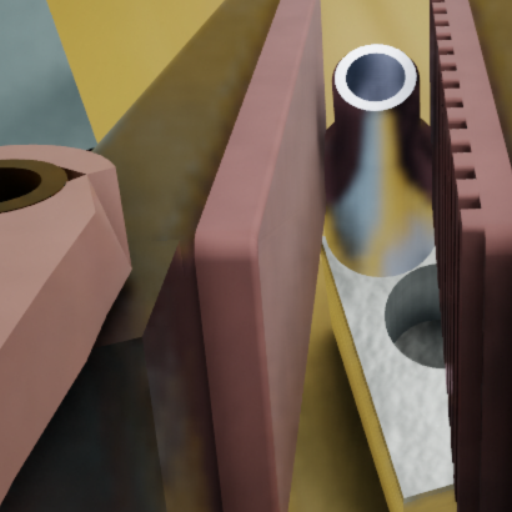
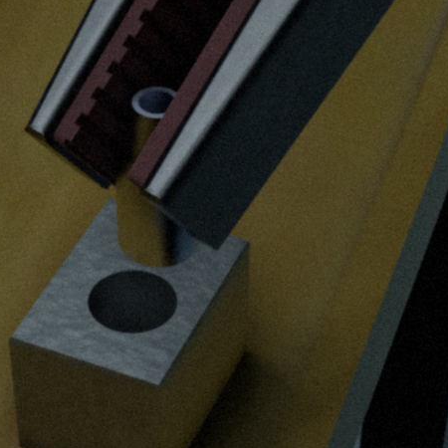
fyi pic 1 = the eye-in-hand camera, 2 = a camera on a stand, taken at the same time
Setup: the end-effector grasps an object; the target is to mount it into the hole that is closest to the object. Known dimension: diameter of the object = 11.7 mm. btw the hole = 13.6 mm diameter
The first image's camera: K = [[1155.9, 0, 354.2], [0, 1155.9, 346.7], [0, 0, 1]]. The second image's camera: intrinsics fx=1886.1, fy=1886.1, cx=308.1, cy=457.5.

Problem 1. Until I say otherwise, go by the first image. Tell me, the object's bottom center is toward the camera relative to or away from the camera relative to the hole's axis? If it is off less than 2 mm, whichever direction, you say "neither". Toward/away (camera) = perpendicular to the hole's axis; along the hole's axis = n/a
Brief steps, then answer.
The first image: bottom at (381, 228), hole at (443, 314)
The second image: bottom at (158, 241), hole at (132, 301)
Let g be the gap along the axis, d the offset away from the first image's camera, and s the offset to the right in the first image
s ≈ -6.7 mm
In the first image it looks 8.5 mm out along the axis: 0.45 g + 0.89 d + 0.05 s = 8.5
In the second image it looks 8.5 mm out along the axis: 0.71 g - 0.51 d + 0.48 s = 8.5
Solving: g = 17.3 mm, d = 1.2 mm
So: neither
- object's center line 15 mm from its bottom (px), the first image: (378, 145)
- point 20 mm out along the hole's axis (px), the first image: (447, 225)
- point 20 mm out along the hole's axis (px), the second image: (129, 202)
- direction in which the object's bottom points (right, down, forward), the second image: [-0.05, 0.66, 0.75]
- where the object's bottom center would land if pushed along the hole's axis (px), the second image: (160, 326)
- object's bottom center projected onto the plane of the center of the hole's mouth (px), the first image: (385, 305)
